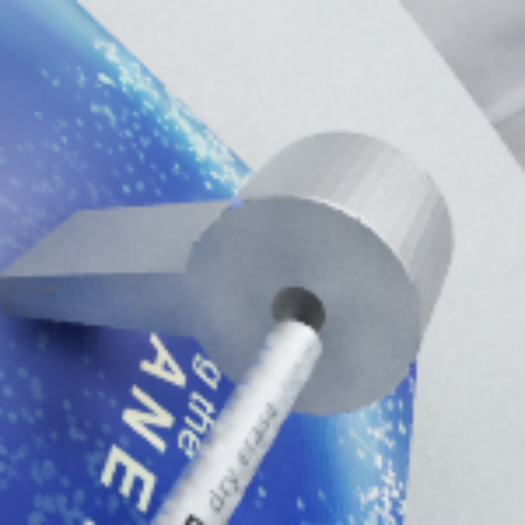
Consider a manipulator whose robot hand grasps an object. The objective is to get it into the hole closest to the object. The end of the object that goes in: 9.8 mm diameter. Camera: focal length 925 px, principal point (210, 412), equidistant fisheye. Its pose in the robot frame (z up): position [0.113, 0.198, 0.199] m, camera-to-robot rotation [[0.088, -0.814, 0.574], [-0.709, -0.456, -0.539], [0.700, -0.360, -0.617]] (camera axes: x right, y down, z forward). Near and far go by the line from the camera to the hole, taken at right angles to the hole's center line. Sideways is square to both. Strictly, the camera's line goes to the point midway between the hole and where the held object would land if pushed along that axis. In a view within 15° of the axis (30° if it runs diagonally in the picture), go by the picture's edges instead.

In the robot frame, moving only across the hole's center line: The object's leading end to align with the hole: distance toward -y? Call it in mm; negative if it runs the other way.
1.8

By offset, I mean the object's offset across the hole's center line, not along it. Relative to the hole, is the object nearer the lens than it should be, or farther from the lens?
Nearer

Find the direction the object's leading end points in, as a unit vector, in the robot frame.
[0.93, -0.34, 0.13]

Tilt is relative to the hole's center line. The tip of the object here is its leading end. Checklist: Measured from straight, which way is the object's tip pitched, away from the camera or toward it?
The tip is pitched 9° toward the camera.

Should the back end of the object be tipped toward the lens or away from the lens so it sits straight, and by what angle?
Toward the lens, 9°

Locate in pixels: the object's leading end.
(297, 340)

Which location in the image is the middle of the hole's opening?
(298, 312)

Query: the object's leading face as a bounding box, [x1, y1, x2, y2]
[272, 318, 322, 361]

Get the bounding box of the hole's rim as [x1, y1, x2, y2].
[271, 286, 325, 336]

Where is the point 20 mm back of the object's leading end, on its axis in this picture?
(254, 412)

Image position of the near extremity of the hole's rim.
(310, 291)

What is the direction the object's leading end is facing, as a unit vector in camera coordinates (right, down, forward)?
[0.42, -0.65, 0.64]

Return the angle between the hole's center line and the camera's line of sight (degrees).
34

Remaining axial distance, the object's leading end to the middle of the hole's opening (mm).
23.9 mm

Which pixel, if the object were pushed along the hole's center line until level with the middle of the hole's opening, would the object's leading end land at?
(332, 282)
